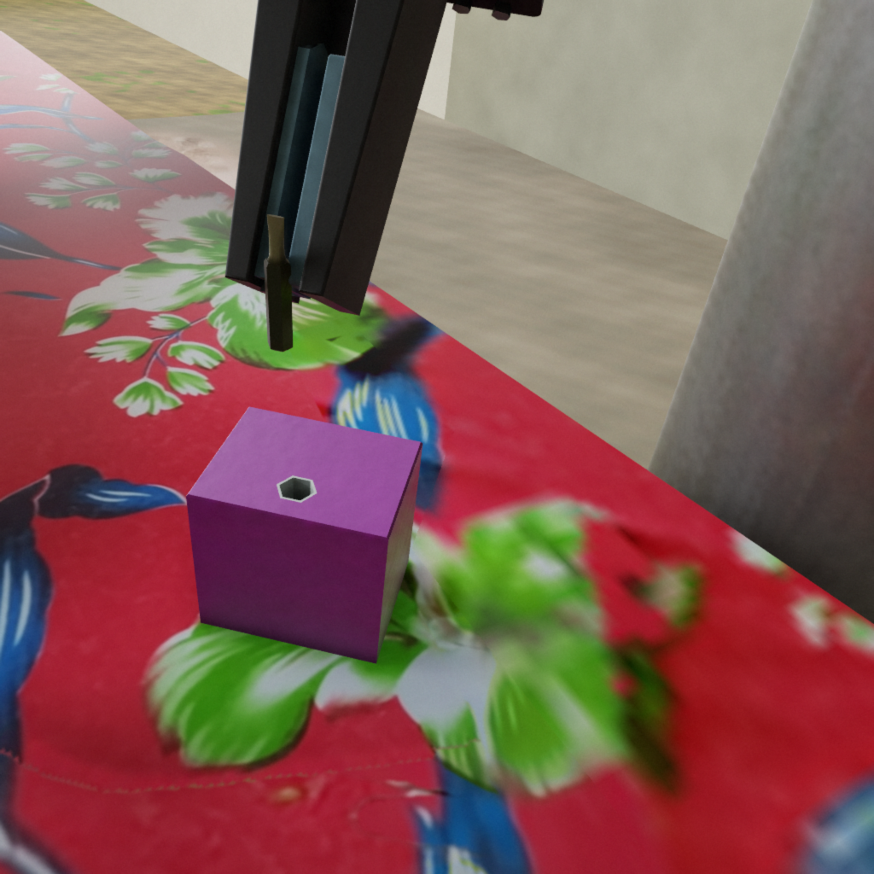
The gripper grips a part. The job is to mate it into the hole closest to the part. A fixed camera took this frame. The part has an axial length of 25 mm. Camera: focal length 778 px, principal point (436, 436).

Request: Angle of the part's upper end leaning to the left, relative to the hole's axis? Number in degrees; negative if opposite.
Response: 1
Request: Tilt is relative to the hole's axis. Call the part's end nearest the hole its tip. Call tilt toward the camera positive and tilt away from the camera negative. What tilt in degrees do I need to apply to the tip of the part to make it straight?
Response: +4°
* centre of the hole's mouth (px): (296, 488)
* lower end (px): (280, 346)
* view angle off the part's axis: 55 deg
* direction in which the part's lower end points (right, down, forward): [-0.10, 0.75, 0.65]
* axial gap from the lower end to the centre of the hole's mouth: 34 mm
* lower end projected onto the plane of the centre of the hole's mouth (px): (282, 489)
